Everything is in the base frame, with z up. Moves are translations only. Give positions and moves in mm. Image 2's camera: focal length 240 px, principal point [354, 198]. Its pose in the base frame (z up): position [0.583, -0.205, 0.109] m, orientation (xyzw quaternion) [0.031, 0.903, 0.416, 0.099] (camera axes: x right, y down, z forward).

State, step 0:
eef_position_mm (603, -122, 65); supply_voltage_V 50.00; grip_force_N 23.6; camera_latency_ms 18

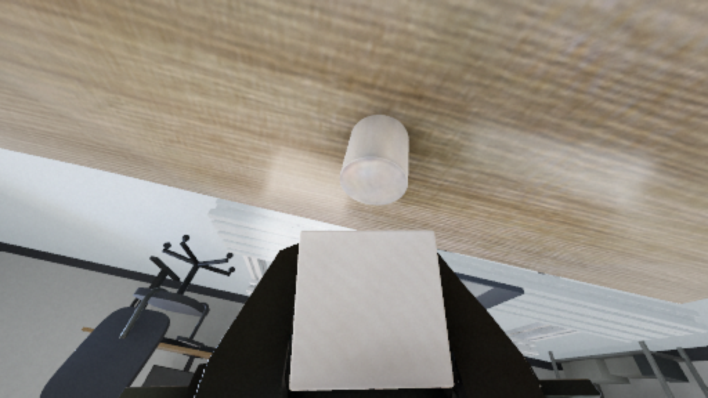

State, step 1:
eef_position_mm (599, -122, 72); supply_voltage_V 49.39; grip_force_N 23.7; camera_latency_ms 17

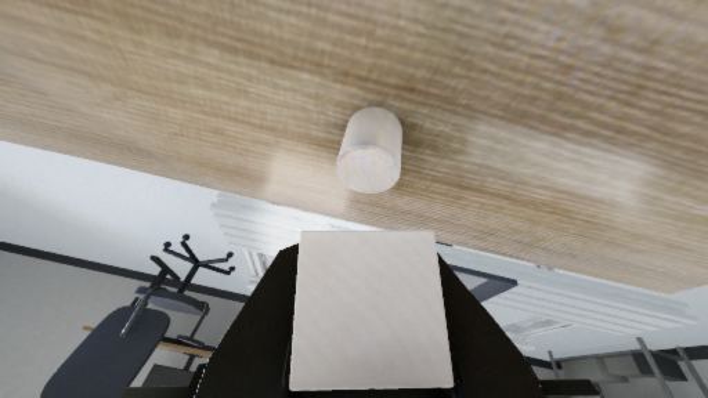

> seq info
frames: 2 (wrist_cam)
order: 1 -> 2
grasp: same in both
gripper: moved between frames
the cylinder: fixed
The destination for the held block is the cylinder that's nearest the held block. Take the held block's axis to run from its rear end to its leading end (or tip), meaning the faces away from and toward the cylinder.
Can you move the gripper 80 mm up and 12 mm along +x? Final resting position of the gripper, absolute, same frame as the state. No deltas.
(611, -122, 152)
